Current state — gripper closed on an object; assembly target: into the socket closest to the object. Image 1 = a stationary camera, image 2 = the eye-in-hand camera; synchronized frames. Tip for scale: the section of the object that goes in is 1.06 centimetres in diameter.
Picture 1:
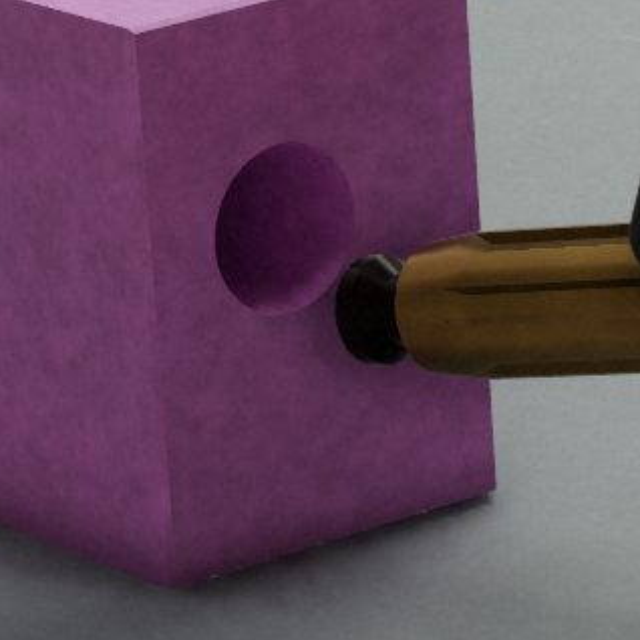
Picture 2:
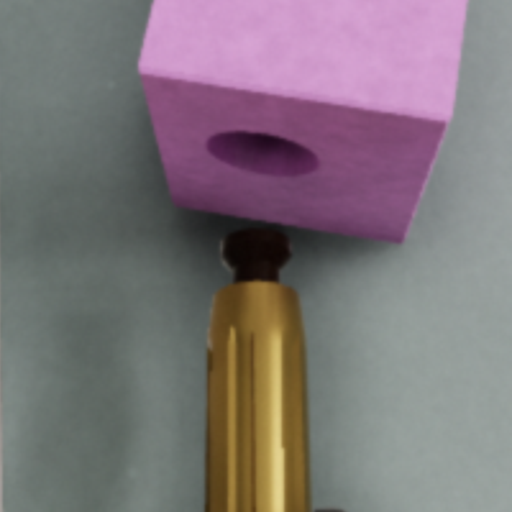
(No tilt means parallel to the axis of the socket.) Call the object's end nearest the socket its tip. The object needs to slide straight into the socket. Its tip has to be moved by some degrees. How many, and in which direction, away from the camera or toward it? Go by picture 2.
12 degrees, toward the camera.

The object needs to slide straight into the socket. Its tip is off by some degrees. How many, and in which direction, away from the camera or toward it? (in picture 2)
12 degrees, away from the camera.

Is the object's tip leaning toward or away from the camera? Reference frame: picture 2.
It's leaning away from the camera.

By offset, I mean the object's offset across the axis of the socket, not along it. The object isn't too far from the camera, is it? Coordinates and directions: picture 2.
Yes, it is.

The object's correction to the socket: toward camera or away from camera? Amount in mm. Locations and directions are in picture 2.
Toward camera, 4.7 mm.

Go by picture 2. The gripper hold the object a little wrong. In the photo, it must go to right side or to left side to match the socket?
Left side

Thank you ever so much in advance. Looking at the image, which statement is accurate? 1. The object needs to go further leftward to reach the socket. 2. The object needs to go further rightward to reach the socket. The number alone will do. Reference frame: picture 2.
1

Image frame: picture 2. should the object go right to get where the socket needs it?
no

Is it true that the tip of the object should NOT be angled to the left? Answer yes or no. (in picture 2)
yes
